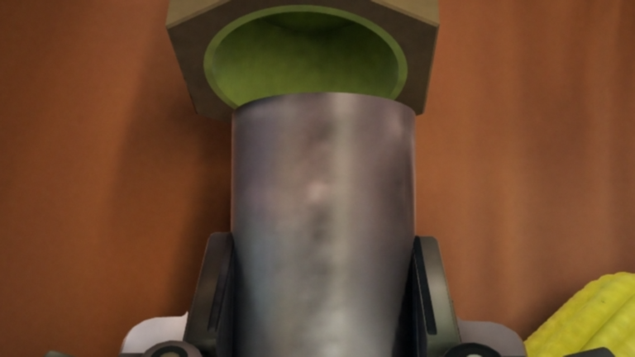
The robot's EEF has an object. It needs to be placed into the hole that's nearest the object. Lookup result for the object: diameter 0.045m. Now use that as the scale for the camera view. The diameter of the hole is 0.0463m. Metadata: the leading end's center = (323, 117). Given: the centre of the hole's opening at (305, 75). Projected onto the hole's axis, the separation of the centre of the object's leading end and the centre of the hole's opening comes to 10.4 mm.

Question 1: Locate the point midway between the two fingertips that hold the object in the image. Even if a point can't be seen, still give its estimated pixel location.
(323, 264)
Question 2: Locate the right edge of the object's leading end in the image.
(414, 118)
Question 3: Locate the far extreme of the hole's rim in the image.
(304, 125)
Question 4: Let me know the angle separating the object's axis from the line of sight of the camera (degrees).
75
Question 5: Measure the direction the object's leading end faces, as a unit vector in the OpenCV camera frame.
[0.01, -0.99, 0.17]
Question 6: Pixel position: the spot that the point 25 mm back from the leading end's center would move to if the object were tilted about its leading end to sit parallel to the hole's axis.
(321, 209)
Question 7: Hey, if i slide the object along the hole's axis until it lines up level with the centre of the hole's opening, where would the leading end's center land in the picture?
(324, 83)
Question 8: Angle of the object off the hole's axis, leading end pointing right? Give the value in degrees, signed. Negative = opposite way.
-1
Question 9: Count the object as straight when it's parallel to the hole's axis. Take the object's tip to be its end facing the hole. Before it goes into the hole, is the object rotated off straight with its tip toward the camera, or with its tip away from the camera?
It's rotated with its tip toward the camera.
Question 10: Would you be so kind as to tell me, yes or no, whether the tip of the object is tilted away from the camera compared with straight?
No
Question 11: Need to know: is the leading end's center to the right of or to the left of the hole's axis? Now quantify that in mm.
5 mm right
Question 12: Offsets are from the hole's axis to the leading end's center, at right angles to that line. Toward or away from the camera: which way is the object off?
Away from the camera
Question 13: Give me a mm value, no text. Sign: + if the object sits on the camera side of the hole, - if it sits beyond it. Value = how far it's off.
-3
